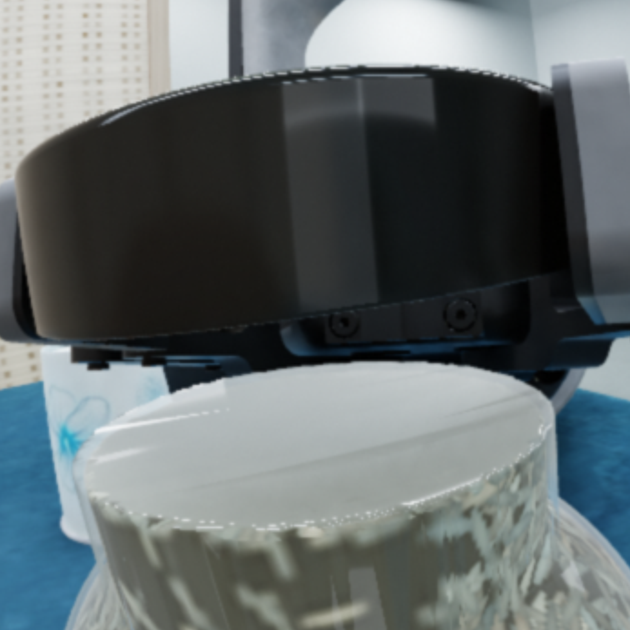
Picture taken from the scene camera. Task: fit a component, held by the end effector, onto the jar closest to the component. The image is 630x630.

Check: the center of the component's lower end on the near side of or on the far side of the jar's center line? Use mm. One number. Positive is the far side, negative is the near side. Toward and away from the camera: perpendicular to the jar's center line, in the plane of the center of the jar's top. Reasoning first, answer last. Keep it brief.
Bottom at (307, 279), jar at (308, 413)
Gap along the axis ≈ 15.6 mm
Pushed straight on, it lands at (321, 403)
Its miss has a component of 8.7 px to the far side
Scale that way ≈ 2.31 px/mm
Offset = 8.7 / 2.31 = 3.8 mm
Answer: 3.8
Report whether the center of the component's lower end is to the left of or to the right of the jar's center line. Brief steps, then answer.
Bottom at (307, 279), jar at (308, 413)
Gap along the axis ≈ 15.6 mm
Pushed straight on, it lands at (321, 403)
Its miss has a component of 14.7 px right
Scale that way ≈ 8.12 px/mm
Offset = 14.7 / 8.12 = 1.8 mm
Answer: Right
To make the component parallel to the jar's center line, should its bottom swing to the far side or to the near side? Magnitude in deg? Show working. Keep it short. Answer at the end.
If it were straight, the component would be seen about 86° from end-on
It's seen about 85° from end-on
Its upper end leans 86 - 85 = 1° to the near side, so its bottom points to the far side
Answer: 1 deg to the near side
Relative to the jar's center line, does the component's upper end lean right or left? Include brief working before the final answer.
Bottom at (307, 279)
10 mm back along its center line: (298, 197)
If it were straight, that would be at (300, 197)
The difference has a component of 2.3 px left
At about 8.34 px/mm, that's 2.3 / 8.34 = 0.3 mm
Its upper end leans asin(0.3 / 10) = 2° that way, so its bottom points right
Answer: Left
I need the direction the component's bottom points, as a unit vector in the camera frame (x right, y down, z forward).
[0.10, 0.97, 0.23]
